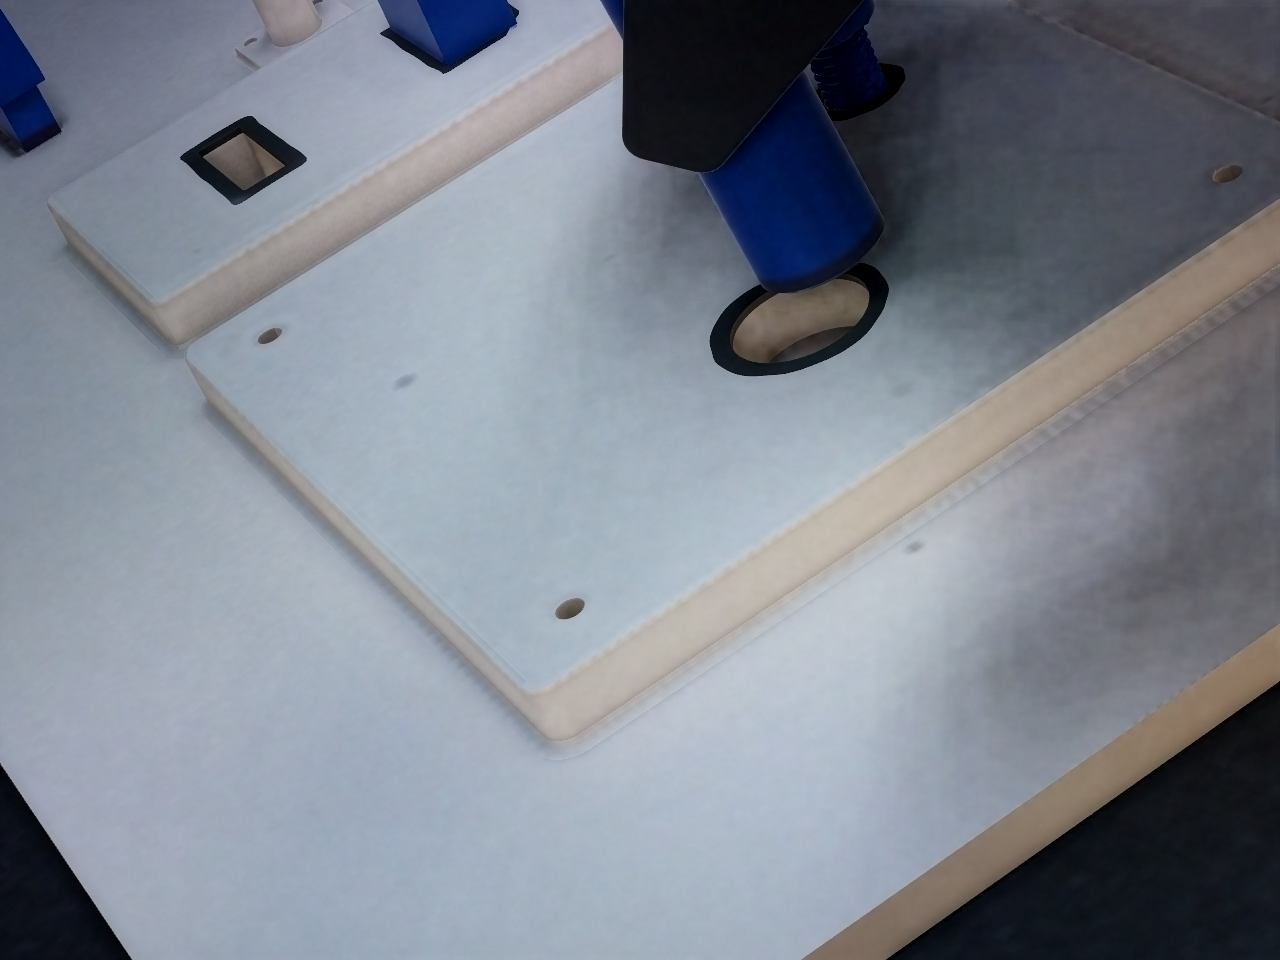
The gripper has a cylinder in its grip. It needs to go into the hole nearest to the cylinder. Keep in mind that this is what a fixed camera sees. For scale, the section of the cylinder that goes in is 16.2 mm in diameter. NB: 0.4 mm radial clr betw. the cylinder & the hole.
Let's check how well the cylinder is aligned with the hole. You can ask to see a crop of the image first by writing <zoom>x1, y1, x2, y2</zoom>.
<zoom>600, 110, 960, 470</zoom>
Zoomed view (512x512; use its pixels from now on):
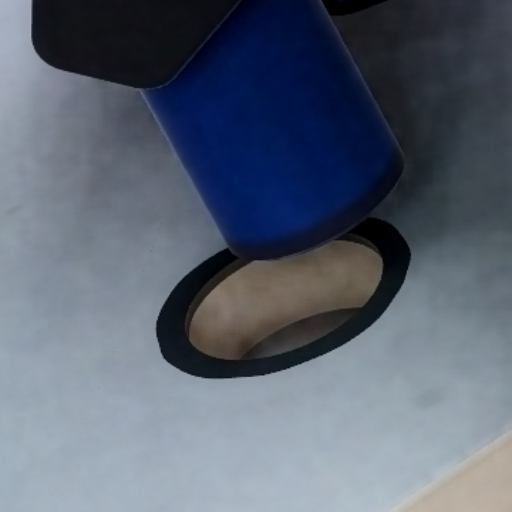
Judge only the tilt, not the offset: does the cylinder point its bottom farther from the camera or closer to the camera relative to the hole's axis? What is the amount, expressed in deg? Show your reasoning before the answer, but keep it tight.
If it were straight, the cylinder would be seen about 60° from end-on
It's seen about 66° from end-on
Its rear end leans 66 - 60 = 6° farther from the camera, so its bottom points closer to the camera
So: closer, 6 degrees
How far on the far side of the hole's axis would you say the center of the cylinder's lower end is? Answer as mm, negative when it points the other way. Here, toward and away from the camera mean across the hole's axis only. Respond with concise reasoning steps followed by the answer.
Bottom at [318, 204], hole at [283, 294]
Gap along the axis ≈ 4.5 mm
Pushed straight in, it lands at [336, 248]
Its miss has a component of 22.3 px farther from the camera
Scale that way ≈ 6.25 px/mm
Offset = 22.3 / 6.25 = 3.6 mm
So: 3.6
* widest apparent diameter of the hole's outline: 211 px
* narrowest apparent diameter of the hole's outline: 108 px
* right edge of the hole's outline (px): [381, 253]
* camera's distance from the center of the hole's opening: 38.1 cm
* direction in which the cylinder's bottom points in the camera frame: [0.47, 0.77, 0.44]
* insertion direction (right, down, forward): [0.36, 0.76, 0.53]
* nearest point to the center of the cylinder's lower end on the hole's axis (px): [265, 251]
